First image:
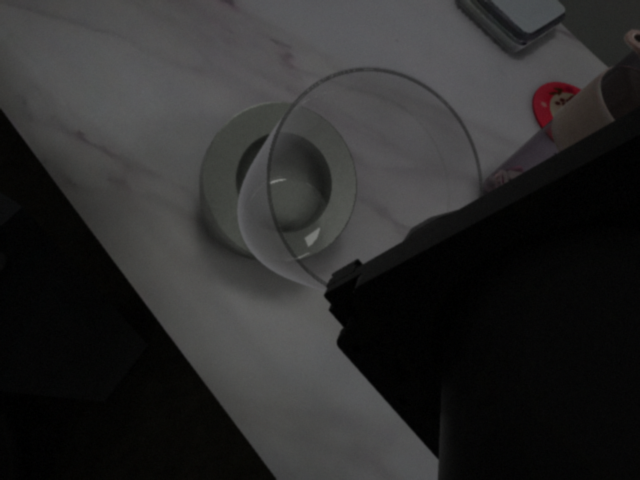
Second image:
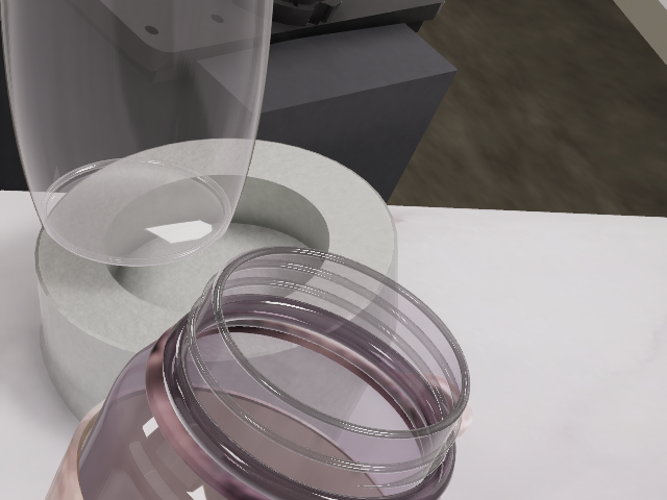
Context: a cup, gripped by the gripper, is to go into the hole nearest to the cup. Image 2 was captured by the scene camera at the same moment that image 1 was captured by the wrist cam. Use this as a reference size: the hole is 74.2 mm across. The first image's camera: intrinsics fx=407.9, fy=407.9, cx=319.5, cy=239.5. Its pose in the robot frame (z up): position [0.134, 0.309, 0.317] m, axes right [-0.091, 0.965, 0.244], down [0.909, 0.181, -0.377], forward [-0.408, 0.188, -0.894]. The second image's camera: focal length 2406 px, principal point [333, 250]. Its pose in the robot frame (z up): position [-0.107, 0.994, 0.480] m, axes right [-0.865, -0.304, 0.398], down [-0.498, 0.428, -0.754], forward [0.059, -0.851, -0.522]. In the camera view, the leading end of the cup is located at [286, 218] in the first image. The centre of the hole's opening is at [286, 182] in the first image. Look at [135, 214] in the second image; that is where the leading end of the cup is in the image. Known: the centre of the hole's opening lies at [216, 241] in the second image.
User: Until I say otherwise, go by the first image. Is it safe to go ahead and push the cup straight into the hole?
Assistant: No. Swing the cup's rear end 4° toward the bottom of the picture and 4° away from the viewer, pivoting on its leading end. Move the cup 25.6 mm toward the top of the picture and 7.3 mm away from the viewer. Then slide it straight in.
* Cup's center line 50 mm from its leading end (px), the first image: [305, 211]
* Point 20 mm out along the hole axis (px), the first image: [294, 179]
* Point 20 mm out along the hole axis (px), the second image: [213, 192]
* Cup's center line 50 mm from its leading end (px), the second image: [136, 81]
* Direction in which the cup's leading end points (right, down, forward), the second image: [-0.05, 0.83, 0.56]
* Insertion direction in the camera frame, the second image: [0.02, 0.79, 0.62]
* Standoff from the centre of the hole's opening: 7.9 mm
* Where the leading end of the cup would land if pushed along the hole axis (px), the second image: [137, 233]
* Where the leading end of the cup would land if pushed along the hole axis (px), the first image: [283, 218]
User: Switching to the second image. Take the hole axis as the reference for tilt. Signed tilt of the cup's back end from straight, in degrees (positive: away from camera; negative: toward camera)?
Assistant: +4°
